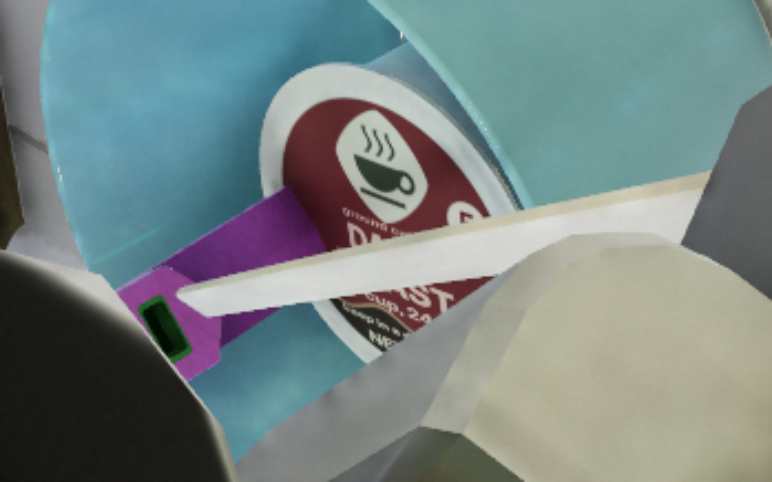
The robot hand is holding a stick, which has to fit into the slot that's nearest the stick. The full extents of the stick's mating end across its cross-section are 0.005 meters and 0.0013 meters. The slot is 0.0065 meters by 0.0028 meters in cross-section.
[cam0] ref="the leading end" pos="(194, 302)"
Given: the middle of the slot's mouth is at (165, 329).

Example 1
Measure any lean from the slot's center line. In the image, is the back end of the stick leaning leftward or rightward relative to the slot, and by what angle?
Rightward, 2°
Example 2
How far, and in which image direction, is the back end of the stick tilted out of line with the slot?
2° to the right
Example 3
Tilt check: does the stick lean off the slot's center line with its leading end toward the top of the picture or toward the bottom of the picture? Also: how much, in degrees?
up, 1°
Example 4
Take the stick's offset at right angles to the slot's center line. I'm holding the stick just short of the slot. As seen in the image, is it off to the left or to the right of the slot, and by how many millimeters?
To the right, 2.9 mm
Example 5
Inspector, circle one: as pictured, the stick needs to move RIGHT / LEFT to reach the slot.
Left
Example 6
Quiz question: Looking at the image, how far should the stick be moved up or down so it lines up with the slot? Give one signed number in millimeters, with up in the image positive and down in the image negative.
-3.1 mm
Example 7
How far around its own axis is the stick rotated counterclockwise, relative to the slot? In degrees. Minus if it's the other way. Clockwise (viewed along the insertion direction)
+27
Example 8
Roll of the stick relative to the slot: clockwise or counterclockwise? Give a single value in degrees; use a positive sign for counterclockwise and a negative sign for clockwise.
+27
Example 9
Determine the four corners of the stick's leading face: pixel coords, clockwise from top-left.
(180, 286), (214, 309), (208, 318), (174, 295)
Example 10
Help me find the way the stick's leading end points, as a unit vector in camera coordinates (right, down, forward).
[-0.38, 0.14, 0.92]
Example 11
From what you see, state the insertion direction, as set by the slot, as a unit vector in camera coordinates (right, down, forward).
[-0.34, 0.15, 0.93]
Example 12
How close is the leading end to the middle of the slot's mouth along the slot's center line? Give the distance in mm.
Hard to tell from nearly end-on: roughly 0 to 17 mm. A look from the side would help.
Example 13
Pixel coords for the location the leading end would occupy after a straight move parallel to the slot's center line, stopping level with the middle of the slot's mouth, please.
(190, 303)
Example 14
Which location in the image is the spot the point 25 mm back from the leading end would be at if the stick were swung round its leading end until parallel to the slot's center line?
(235, 290)
